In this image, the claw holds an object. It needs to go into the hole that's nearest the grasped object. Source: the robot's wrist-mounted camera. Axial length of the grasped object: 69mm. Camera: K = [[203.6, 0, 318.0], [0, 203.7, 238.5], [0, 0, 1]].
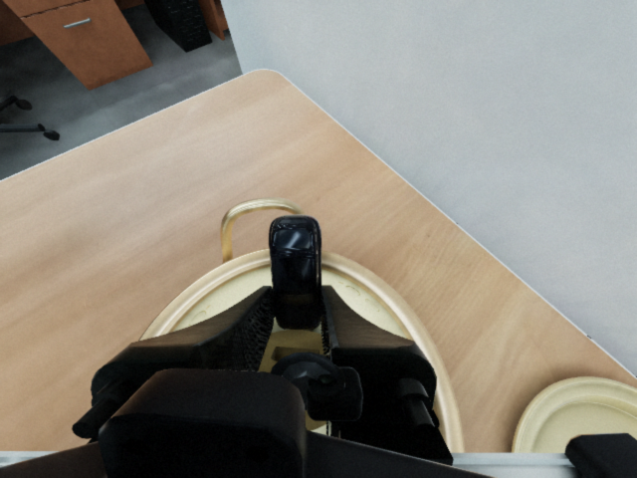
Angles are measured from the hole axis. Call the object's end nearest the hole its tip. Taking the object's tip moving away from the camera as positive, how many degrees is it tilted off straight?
11.2°

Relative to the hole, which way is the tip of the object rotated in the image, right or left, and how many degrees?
Right, 5.9 degrees
